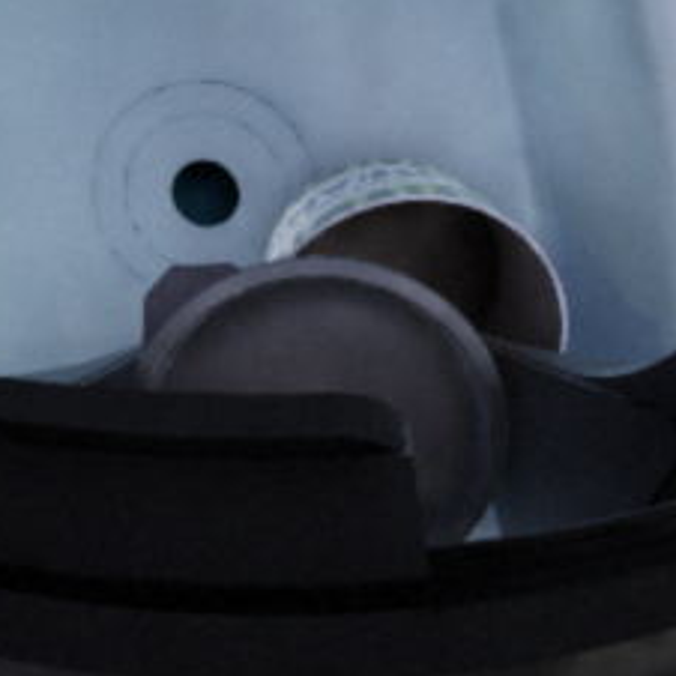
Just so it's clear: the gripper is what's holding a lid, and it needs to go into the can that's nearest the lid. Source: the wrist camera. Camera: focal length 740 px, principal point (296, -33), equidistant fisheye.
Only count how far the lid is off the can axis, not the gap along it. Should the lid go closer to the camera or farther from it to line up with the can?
Closer

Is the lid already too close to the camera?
No

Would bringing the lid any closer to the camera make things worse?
No

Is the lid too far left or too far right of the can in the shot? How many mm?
Left, 20.3 mm

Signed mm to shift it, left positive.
-20.3 mm

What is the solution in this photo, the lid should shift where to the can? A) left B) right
B

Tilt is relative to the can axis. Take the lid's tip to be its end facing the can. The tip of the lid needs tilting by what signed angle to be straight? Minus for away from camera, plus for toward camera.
+12.9°

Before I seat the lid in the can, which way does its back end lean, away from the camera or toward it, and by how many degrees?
Toward the camera, by 12.9 degrees.
